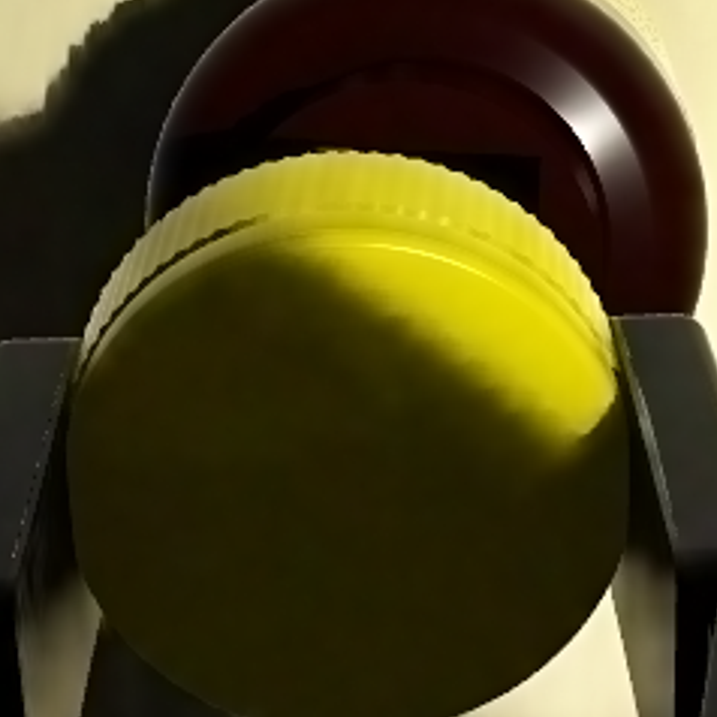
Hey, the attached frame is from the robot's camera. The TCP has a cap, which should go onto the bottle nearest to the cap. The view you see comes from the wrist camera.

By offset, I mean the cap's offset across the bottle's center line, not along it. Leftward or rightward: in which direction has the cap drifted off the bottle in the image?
Leftward
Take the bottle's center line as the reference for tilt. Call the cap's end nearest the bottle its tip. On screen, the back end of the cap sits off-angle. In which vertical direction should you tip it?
Up
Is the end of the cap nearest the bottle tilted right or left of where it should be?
left
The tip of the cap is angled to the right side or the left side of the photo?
It is angled to the left side.
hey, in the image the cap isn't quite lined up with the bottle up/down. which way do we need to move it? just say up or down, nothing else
up
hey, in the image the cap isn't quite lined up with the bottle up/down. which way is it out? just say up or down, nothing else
down
